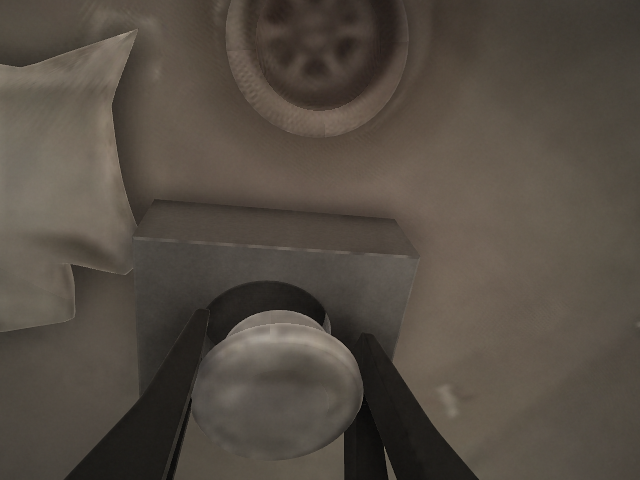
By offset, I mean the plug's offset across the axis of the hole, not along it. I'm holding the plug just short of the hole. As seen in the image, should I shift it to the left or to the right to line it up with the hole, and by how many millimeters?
To the left, 3.2 mm
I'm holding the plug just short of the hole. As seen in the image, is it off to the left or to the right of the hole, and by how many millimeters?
To the right, 3.2 mm
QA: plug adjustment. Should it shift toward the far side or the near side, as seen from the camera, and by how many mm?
Near side, 2.8 mm
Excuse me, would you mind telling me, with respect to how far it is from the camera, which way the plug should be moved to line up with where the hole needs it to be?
Nearer the camera
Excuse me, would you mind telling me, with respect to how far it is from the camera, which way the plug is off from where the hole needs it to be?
Too far from the camera
